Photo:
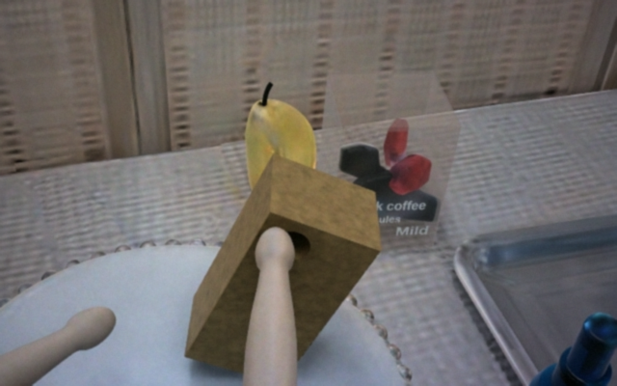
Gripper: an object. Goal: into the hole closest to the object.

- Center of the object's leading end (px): (275, 232)
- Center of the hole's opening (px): (290, 246)
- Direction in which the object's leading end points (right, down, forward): [-0.01, -0.64, 0.77]
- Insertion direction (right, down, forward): [0.00, -0.64, 0.77]
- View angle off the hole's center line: 43.6°
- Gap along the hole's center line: 1 mm
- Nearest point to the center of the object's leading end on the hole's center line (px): (290, 247)
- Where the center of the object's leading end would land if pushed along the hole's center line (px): (275, 230)
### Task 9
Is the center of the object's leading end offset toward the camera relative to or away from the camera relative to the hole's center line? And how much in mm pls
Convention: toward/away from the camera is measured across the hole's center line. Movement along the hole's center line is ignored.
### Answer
7 mm toward
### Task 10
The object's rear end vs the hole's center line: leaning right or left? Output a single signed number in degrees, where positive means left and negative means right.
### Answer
-0.4
